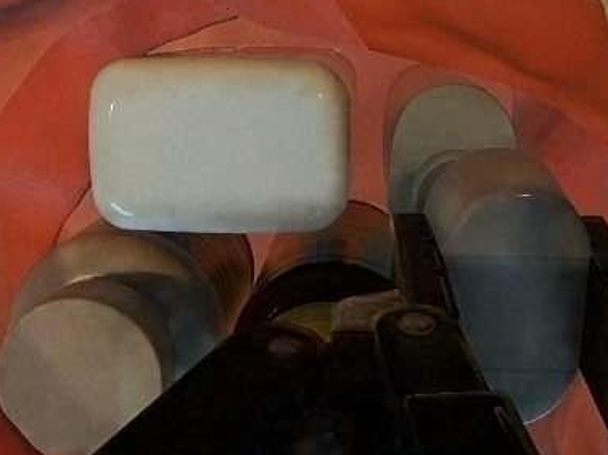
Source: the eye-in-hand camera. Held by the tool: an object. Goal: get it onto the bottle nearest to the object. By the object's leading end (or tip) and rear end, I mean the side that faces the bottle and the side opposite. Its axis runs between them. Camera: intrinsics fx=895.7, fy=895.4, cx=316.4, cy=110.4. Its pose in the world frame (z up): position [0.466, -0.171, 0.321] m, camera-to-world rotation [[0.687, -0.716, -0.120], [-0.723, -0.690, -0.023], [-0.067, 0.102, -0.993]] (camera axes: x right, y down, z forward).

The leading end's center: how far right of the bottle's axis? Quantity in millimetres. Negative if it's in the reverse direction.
+4.9
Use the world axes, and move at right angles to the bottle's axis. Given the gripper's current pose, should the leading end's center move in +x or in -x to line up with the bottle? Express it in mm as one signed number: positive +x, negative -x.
+3.4
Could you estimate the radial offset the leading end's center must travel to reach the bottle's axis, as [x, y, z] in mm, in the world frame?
[3.4, 10.0, 0.0]
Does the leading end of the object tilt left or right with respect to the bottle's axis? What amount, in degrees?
3° left
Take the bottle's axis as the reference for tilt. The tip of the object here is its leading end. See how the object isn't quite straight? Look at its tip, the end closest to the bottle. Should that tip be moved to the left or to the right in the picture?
Right
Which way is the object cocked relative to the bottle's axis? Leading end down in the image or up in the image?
up
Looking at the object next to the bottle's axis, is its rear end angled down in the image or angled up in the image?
down
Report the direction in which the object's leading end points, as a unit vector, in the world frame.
[0.10, 0.18, -0.98]
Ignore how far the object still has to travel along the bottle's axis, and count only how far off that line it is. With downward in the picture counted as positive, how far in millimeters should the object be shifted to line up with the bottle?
-9.3 mm
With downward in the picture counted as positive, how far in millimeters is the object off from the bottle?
+9.3 mm
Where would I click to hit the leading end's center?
[489, 259]
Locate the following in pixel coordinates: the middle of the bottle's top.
[461, 204]
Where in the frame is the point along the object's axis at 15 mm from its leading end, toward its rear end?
[505, 298]
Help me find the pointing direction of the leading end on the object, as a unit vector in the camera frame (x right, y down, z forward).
[0.01, -0.29, 0.96]
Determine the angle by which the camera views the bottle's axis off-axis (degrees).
13
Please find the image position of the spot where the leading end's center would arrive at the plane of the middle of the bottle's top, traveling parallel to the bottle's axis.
[485, 251]
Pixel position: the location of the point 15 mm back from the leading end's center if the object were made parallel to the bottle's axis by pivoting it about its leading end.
[500, 282]
